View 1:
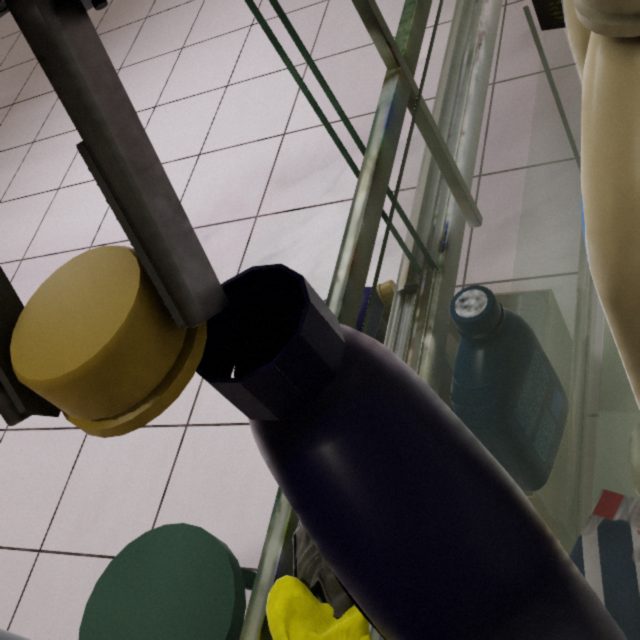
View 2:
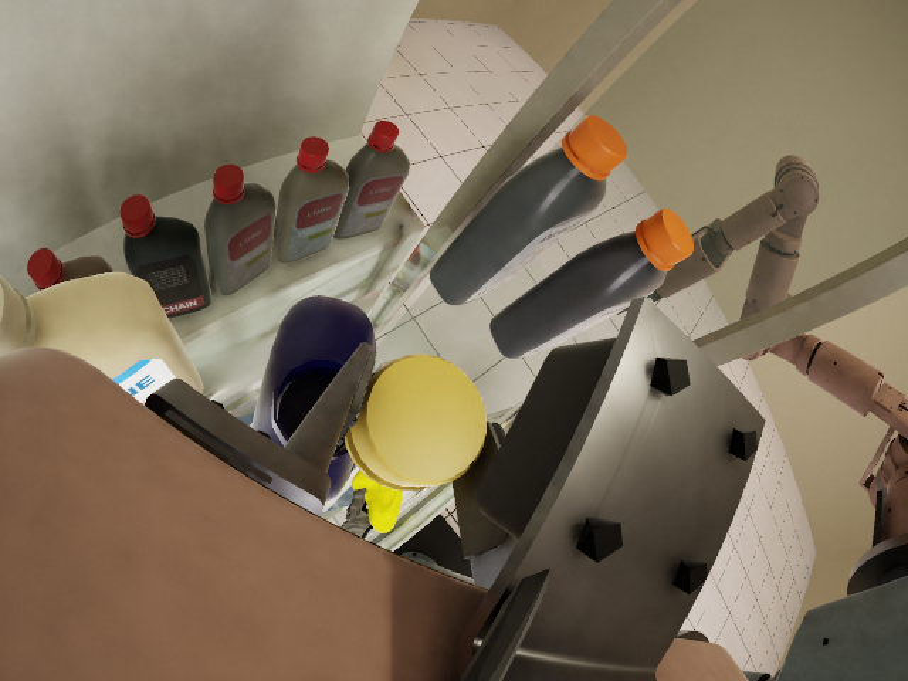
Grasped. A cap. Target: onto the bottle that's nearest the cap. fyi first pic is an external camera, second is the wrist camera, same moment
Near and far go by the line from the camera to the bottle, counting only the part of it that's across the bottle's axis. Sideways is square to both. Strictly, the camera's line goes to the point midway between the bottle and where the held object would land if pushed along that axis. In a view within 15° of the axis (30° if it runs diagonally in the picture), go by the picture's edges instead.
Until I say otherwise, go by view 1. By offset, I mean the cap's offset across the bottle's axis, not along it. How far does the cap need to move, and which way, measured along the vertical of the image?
28 mm toward the top

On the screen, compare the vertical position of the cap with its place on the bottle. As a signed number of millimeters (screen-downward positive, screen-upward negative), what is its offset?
+28 mm

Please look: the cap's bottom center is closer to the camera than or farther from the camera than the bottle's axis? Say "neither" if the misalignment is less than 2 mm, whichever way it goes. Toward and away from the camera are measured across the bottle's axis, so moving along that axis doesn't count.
Farther

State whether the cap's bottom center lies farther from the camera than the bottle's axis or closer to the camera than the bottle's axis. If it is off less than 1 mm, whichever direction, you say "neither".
Farther
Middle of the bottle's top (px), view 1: (246, 320)
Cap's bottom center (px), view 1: (135, 360)
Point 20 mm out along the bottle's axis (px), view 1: (205, 278)
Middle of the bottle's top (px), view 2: (323, 406)
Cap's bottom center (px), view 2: (404, 428)
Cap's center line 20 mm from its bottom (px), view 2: (424, 419)
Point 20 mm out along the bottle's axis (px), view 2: (331, 395)
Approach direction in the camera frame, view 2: [-0.43, 0.33, 0.84]
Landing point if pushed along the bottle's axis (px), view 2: (395, 432)
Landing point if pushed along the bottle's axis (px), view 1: (160, 381)
